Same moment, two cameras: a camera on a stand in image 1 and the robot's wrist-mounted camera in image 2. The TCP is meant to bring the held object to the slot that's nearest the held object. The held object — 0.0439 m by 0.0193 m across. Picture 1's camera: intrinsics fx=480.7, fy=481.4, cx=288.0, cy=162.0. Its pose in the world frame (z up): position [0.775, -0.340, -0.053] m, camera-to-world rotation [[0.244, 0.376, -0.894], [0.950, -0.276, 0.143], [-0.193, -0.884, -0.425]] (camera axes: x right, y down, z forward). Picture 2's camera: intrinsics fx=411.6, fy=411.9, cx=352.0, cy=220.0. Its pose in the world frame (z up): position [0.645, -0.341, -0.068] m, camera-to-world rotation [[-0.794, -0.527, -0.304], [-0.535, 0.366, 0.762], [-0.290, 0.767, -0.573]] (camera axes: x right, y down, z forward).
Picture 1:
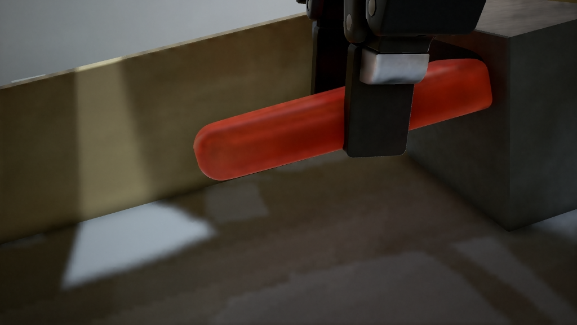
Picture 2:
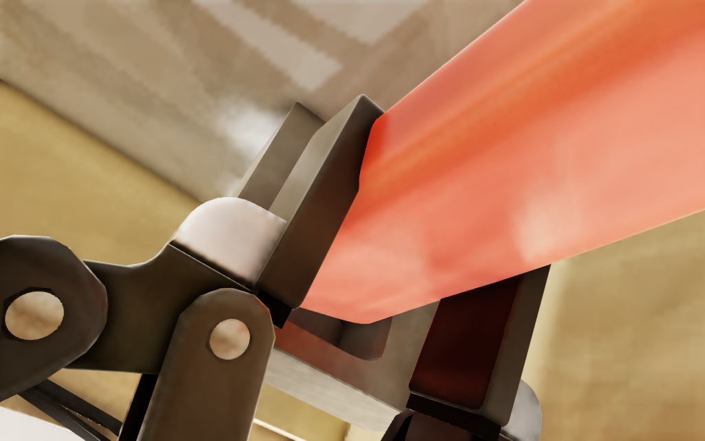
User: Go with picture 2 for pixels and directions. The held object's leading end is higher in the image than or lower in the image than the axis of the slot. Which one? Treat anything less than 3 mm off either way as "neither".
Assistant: Higher
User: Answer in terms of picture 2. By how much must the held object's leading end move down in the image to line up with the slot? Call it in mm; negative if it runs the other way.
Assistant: 6.6
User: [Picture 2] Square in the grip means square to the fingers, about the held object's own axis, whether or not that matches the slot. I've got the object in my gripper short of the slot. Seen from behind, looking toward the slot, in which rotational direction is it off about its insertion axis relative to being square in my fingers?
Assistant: Counter-clockwise
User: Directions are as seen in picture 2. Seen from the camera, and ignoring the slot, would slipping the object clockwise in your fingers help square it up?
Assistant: Yes
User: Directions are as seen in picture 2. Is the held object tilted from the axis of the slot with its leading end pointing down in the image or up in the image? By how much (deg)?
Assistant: 0°
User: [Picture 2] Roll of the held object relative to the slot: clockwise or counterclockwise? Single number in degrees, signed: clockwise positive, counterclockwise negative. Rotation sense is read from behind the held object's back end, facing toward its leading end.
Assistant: -13
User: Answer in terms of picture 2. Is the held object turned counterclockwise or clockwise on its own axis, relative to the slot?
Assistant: Counterclockwise
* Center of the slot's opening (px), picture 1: (451, 70)
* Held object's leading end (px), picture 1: (458, 83)
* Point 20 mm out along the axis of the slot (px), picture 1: (405, 82)
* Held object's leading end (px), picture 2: (315, 278)
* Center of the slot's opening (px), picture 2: (325, 299)
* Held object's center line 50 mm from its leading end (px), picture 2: (438, 210)
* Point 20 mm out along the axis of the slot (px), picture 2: (365, 281)
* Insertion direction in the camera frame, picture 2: [-0.53, 0.37, 0.76]
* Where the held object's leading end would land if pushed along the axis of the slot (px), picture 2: (315, 278)
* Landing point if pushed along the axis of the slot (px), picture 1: (459, 82)
